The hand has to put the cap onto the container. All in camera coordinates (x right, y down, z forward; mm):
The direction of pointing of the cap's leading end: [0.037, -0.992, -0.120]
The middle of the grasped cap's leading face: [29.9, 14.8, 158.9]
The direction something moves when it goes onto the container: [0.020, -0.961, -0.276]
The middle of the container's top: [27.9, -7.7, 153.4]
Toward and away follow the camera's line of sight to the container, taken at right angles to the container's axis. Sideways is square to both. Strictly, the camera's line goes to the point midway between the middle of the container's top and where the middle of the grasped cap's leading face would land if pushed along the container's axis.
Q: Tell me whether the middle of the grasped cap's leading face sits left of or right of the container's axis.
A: right

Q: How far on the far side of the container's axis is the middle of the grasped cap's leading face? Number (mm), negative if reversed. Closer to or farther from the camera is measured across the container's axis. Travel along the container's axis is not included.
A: -0.5

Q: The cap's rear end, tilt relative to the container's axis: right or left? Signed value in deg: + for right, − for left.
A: +1

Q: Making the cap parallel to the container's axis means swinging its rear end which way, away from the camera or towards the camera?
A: away
